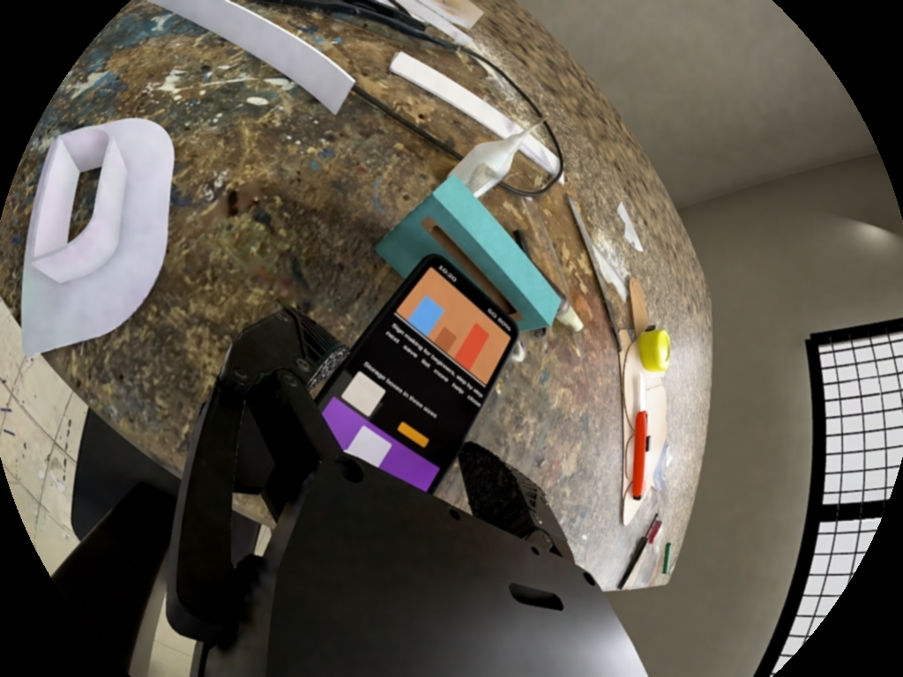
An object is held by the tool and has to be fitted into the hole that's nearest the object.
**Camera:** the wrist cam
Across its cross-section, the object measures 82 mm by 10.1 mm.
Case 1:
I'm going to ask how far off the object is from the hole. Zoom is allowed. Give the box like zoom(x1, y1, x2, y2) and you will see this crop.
zoom(210, 150, 620, 560)
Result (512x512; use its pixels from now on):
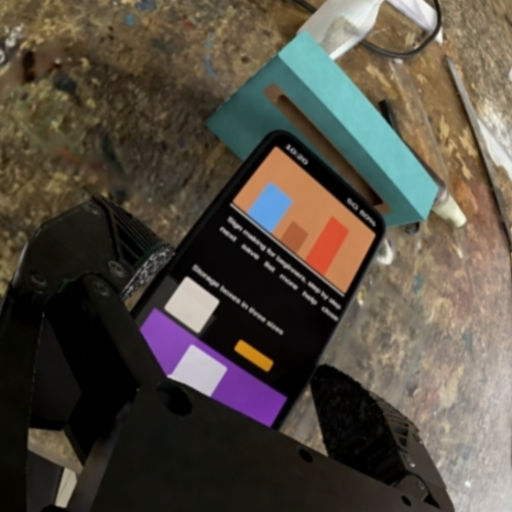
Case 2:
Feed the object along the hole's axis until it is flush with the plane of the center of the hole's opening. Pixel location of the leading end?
(342, 163)
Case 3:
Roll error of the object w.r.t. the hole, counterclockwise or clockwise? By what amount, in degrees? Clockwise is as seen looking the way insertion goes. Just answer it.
counterclockwise, 8 degrees
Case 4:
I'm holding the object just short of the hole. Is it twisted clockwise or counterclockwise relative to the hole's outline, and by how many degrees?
Counterclockwise, 8 degrees.
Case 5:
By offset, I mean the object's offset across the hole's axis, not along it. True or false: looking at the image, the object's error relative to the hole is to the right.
True
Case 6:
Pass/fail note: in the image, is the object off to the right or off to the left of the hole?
Off to the right
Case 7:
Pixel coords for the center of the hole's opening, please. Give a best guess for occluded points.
(331, 153)
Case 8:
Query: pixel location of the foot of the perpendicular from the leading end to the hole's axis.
(322, 166)
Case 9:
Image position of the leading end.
(334, 176)
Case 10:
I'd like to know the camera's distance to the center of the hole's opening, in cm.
21.5 cm
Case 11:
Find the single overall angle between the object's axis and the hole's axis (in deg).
0 degrees
